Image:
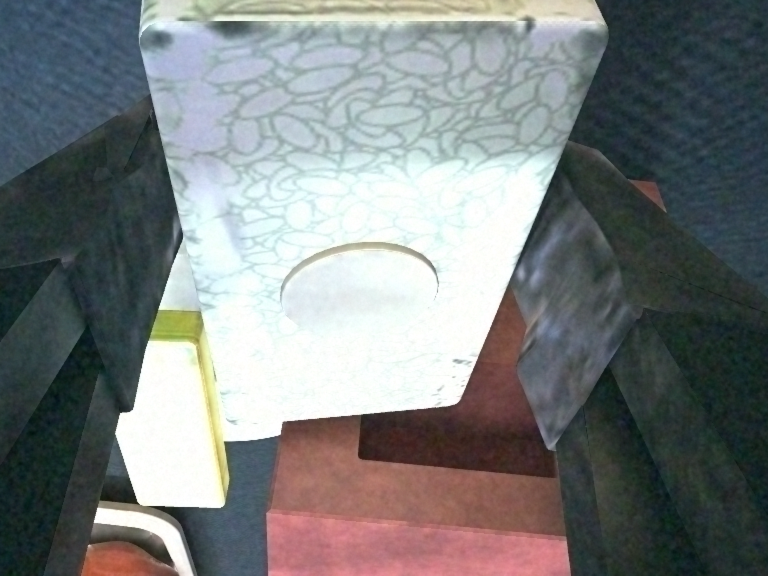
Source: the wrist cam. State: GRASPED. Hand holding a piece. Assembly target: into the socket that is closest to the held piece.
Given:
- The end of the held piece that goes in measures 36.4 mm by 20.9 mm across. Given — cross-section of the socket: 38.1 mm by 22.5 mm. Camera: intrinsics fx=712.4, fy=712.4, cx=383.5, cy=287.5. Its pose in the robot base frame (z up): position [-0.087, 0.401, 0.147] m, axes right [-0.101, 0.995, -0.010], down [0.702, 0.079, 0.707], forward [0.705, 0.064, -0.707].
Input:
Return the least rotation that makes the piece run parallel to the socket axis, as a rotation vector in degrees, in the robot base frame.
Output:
[0, -11, -1]
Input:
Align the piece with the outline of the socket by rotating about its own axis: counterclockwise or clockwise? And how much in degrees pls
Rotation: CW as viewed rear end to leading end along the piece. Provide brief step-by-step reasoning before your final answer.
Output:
Across its leading end, its midline runs from (227, 366) to (447, 349)
Matched to the socket, that would run from (229, 347) to (448, 368)
So it's rolled about 11° counterclockwise
Answer: clockwise, 11 degrees
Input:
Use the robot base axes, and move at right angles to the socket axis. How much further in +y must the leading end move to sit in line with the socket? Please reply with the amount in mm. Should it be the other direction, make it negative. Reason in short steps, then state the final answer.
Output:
Move right ≈ 23.7 mm, along [0.00, 0.98, 0.18]
Move away from the camera ≈ 1.2 mm, along [0.00, 0.18, -0.98]
y: 23.7 × 0.98 + 1.2 × 0.18 = 23.4 mm
Answer: 23.4
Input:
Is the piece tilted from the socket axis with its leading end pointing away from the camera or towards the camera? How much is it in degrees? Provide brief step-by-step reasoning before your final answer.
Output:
If it were straight, the piece would be seen about 39° from end-on
It's seen about 29° from end-on
Its rear end leans 39 - 29 = 10° towards the camera, so its leading end points away from the camera
Answer: away, 10 degrees
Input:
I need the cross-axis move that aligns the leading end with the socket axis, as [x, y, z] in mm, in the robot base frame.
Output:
[0.0, 23.5, 3.0]
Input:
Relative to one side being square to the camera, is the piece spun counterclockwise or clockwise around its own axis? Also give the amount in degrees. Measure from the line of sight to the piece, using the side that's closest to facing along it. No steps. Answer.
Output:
counterclockwise, 8 degrees
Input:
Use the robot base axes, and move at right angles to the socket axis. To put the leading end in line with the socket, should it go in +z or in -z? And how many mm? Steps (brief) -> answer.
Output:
Move right ≈ 23.7 mm, along [0.00, 0.98, 0.18]
Move away from the camera ≈ 1.2 mm, along [0.00, 0.18, -0.98]
z: 23.7 × 0.18 + 1.2 × -0.98 = 3.1 mm
Answer: +z, 3.1 mm
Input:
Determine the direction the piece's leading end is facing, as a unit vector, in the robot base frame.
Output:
[0.98, 0.02, -0.19]
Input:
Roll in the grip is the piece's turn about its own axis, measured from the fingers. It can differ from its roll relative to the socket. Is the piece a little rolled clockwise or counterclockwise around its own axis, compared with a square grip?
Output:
counterclockwise
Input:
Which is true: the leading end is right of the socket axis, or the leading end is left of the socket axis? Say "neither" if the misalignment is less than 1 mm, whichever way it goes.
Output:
left
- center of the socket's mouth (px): (474, 411)
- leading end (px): (339, 357)
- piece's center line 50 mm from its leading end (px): (350, 129)
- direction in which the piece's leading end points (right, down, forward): [-0.07, 0.56, 0.83]
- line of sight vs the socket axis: 37 degrees
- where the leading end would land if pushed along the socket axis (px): (336, 387)
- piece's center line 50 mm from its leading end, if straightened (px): (364, 78)
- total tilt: 11 degrees
